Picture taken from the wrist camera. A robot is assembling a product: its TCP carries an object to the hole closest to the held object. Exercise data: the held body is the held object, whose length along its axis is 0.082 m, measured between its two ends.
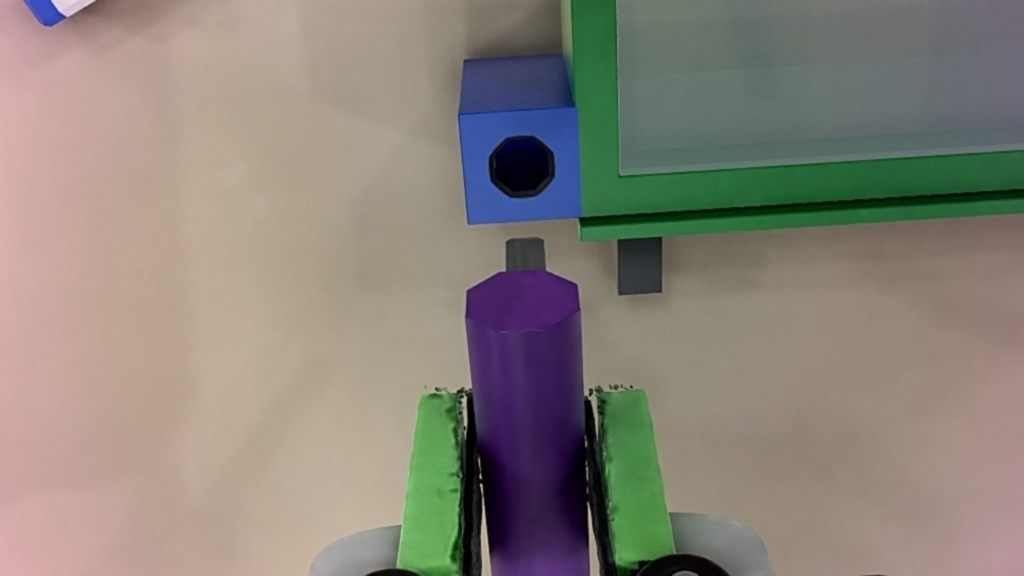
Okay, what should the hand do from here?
Tilt the object's back end 4.1° to the near side, pivoting on its leading end. Shift the object 5.3 mm to the near side. Then guide it straight in.
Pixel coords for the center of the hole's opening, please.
(521, 167)
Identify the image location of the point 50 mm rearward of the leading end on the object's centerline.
(531, 395)
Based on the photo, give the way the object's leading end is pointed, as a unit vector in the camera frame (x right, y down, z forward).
[-0.01, -0.52, 0.86]
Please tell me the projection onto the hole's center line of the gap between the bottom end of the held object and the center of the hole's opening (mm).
34.9 mm
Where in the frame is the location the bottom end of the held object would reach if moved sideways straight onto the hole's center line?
(525, 226)
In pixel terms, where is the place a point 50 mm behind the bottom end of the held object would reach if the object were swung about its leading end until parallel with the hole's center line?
(532, 377)
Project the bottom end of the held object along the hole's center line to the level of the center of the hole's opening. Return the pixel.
(521, 188)
